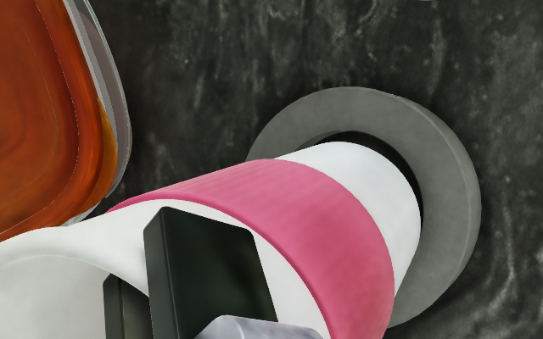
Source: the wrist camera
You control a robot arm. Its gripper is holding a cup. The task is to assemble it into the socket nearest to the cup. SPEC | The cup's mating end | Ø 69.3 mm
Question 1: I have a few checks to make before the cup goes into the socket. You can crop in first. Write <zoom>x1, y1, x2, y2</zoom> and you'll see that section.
<zoom>160, 39, 460, 339</zoom>
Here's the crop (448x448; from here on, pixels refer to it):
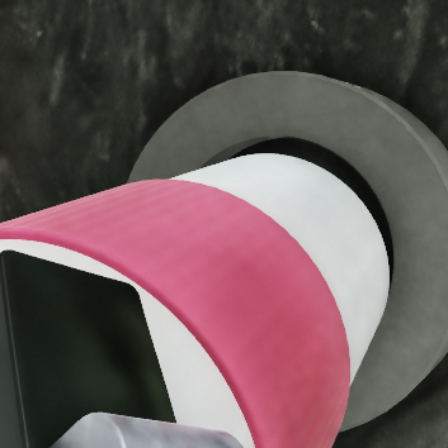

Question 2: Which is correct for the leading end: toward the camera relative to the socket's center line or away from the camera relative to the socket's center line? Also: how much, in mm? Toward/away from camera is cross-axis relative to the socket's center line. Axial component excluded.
toward, 1.9 mm

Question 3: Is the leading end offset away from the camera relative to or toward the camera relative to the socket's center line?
toward

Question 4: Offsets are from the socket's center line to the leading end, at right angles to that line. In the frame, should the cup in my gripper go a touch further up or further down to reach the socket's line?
up

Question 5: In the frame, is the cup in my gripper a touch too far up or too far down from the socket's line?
down

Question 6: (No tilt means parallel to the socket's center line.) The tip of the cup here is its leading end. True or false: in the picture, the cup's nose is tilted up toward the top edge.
True

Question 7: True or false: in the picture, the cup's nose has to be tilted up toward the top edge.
False

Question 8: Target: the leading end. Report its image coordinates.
(274, 266)

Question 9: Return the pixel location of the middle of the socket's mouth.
(273, 254)

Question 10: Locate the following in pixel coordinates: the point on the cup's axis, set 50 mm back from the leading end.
(205, 325)

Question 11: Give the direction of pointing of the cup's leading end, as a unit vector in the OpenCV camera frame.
[0.44, -0.22, 0.87]

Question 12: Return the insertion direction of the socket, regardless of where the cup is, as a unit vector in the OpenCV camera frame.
[0.45, -0.03, 0.89]

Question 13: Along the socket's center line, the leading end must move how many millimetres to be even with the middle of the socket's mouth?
7.5 mm

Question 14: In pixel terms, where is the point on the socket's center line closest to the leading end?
(265, 257)

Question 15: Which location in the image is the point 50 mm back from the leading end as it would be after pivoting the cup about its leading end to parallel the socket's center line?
(202, 286)

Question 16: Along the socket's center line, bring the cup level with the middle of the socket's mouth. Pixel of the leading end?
(282, 263)

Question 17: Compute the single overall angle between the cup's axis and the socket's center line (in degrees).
11 degrees
